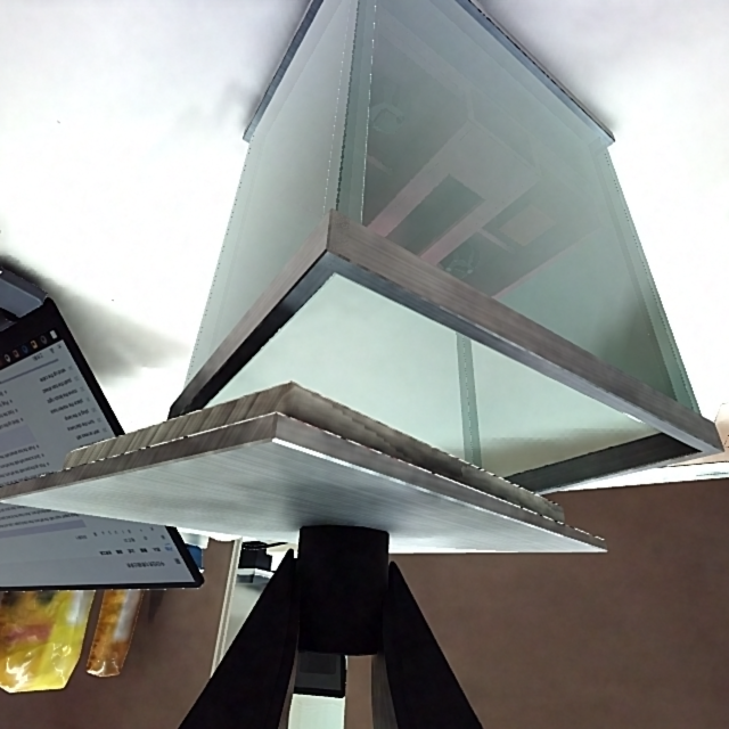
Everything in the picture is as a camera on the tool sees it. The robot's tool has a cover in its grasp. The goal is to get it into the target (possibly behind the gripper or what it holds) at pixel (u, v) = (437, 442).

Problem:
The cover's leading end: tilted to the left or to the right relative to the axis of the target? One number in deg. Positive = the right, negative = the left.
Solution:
1
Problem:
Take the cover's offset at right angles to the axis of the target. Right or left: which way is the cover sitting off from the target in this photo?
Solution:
left
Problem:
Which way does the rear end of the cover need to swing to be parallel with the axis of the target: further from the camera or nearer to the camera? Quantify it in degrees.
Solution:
nearer, 5°
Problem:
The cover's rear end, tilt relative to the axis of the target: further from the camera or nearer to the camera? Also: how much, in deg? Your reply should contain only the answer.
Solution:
further, 5°
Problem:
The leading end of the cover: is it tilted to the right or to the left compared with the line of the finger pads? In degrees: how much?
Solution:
0°
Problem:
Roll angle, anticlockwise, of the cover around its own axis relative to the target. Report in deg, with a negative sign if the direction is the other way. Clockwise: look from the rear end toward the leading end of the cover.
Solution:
-16
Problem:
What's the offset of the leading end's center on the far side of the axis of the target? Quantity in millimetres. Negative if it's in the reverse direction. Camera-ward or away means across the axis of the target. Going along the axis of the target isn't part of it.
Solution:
-2.4
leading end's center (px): (347,481)
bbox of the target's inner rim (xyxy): [180, 275, 701, 506]
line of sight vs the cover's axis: 78°
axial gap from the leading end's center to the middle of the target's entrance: 11.3 mm
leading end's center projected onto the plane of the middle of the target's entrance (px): (349,437)
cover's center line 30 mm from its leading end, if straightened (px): (338,622)
